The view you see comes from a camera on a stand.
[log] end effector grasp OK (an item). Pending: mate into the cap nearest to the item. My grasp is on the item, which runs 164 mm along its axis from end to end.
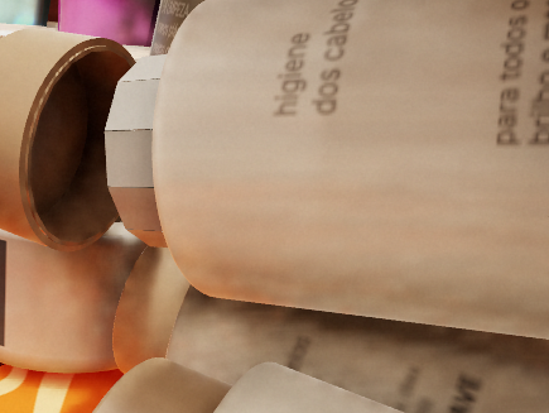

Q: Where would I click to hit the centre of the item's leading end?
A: x=158, y=152
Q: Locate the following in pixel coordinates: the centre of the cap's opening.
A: x=94, y=150
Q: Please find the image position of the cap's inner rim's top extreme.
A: x=117, y=52
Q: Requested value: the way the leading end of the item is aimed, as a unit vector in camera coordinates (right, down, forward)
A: [-0.85, -0.08, 0.52]
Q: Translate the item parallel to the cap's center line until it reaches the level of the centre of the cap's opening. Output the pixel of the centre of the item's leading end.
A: x=111, y=140
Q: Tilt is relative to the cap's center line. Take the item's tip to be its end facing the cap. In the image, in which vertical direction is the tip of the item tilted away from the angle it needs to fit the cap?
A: Down
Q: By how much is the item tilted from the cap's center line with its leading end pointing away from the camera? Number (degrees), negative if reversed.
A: 4
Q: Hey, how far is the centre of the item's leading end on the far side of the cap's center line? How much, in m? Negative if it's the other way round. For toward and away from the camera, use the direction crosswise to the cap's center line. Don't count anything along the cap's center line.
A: 0.0057
